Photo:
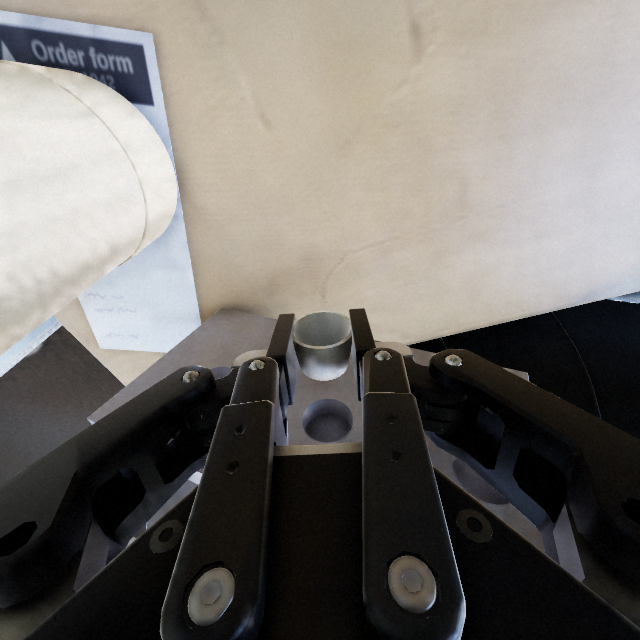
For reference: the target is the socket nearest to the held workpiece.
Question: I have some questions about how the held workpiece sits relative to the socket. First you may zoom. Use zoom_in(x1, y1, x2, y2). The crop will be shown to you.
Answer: zoom_in(230, 290, 430, 490)
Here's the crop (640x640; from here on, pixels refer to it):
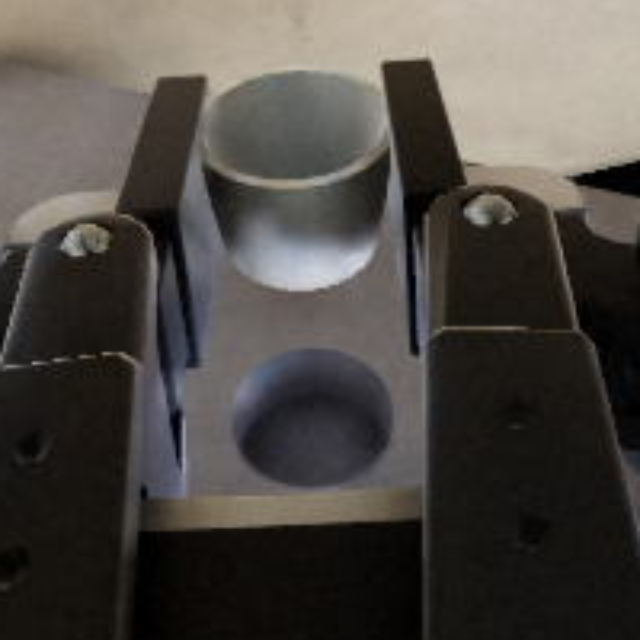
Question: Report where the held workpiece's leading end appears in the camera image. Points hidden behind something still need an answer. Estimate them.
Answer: (302, 237)
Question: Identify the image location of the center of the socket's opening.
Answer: (311, 413)
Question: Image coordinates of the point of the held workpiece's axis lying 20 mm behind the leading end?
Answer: (293, 122)
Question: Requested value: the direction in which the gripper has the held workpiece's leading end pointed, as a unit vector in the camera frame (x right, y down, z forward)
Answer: [0.06, 0.82, 0.56]
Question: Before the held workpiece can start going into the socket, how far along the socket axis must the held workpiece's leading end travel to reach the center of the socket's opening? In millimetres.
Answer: 32.0 mm
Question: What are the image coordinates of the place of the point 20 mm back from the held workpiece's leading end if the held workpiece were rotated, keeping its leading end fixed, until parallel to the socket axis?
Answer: (293, 124)
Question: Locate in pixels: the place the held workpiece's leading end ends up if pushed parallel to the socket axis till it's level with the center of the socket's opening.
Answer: (313, 382)
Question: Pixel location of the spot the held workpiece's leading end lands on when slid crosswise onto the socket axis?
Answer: (300, 267)
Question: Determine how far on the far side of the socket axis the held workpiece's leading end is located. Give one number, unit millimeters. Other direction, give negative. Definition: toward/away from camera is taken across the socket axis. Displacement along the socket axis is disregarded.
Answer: 5.6
